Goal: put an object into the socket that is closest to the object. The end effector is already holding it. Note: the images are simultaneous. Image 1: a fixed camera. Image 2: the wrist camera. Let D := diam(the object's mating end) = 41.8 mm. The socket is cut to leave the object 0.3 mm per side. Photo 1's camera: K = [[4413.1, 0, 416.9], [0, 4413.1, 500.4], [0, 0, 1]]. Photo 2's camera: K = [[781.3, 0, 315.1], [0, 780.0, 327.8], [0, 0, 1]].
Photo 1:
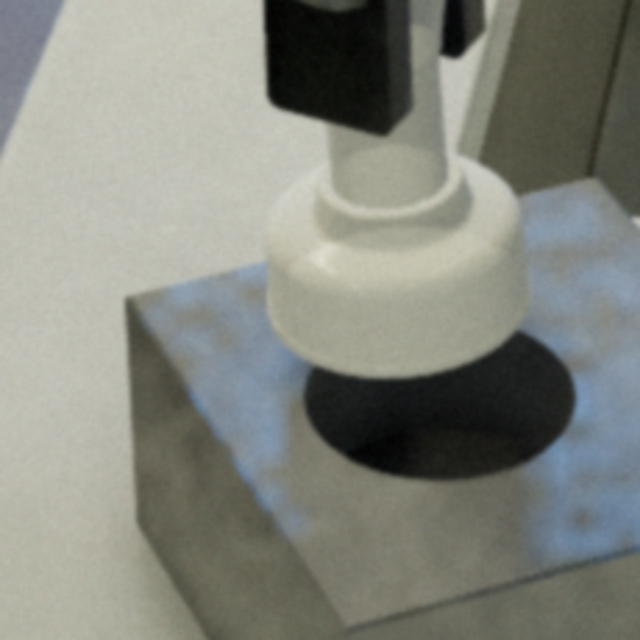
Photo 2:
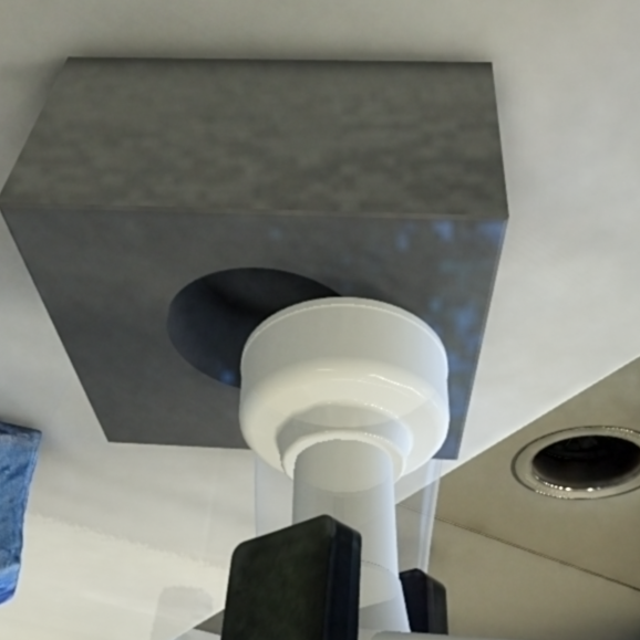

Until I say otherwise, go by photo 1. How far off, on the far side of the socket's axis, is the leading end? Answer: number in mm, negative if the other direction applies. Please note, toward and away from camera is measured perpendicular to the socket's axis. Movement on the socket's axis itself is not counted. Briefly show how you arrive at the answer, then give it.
Photo 1: leading end at [400, 301], socket at [440, 395]
Photo 2: leading end at [343, 367], socket at [266, 336]
Let g be the gap along the axis, d the offset away from photo 1's camera, and s the offset to the right in photo 1
s ≈ -6.3 mm
In photo 1 it looks 15.0 mm out along the axis: 0.79 g + 0.61 d = 15.0
In photo 2 it looks 16.6 mm across the axis (right is positive): 0.97 d - 0.23 s = 16.6
Solving: g = 6.9 mm, d = 15.6 mm
Answer: 15.6
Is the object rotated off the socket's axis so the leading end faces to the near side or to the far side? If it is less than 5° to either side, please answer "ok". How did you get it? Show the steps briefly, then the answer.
If it were straight, the object would be seen about 54° from end-on
It's seen about 55° from end-on
Its tail end leans 55 - 54 = 1° to the far side, so its leading end points to the near side
Answer: ok
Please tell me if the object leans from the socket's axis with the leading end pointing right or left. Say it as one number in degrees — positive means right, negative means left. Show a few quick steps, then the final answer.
Leading end at [400, 301]
20 mm back along its center line: [390, 195]
If it were straight, that would be at [399, 197]
The difference has a component of 8.9 px left
At about 6.44 px/mm, that's 8.9 / 6.44 = 1.4 mm
Its tail end leans asin(1.4 / 20) = 4° that way, so its leading end points right
Answer: 4
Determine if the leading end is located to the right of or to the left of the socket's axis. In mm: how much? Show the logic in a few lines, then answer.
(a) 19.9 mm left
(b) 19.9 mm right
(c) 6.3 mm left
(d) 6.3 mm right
Leading end at [400, 301], socket at [440, 395]
Gap along the axis ≈ 6.9 mm
Pushed straight in, it lands at [400, 336]
Its miss has a component of 39.7 px left
Scale that way ≈ 6.34 px/mm
Offset = 39.7 / 6.34 = 6.3 mm
Answer: c
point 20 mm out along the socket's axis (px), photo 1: [440, 292]
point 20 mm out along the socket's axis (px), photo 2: [254, 416]
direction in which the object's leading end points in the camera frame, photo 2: [0.03, -0.74, 0.67]
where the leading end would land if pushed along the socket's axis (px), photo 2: [345, 341]
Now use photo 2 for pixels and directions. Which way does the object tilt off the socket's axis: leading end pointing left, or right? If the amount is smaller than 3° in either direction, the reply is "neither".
neither
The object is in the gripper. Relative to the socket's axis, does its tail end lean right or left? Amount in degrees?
2° right
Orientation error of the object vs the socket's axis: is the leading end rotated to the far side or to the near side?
far side
